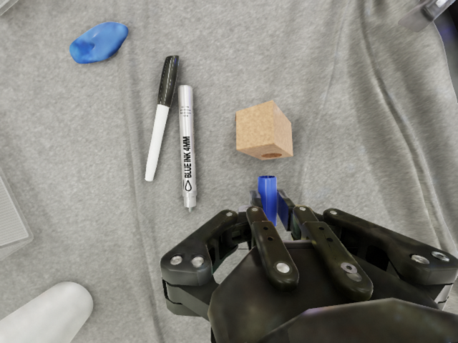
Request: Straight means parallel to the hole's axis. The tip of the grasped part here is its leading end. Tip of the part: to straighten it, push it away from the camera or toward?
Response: Away
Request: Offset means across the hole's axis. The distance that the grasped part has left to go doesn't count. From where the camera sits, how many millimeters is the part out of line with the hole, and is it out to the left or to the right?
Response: 4.8 mm, to the left
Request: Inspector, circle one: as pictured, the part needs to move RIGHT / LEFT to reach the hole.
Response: Right
